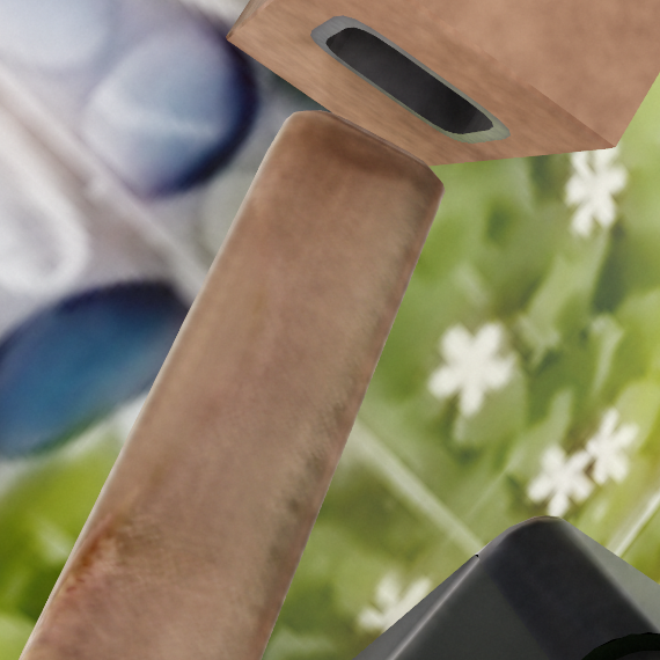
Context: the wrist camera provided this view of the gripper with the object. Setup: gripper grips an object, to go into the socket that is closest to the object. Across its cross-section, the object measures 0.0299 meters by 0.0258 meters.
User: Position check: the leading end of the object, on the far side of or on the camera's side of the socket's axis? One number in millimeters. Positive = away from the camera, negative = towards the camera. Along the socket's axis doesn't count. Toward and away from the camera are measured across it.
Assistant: 2
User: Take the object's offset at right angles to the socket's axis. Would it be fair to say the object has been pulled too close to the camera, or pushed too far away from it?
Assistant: pushed
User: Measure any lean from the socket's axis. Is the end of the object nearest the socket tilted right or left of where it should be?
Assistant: left
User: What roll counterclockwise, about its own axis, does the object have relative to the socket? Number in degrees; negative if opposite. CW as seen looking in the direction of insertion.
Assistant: 8
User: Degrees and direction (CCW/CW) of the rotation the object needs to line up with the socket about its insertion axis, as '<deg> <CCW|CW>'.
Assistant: 8 CW
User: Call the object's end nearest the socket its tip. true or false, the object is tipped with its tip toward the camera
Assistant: false
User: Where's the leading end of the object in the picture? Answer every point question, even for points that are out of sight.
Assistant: (358, 161)
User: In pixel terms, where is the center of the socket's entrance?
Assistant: (407, 83)
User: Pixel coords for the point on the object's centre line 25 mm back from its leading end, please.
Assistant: (306, 280)
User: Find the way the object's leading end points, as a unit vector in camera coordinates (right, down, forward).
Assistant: [0.34, -0.81, 0.47]
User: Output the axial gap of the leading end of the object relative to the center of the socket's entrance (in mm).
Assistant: 16
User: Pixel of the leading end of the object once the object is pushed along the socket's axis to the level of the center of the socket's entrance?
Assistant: (406, 85)
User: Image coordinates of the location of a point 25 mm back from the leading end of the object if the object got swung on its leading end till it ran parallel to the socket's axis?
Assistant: (283, 282)
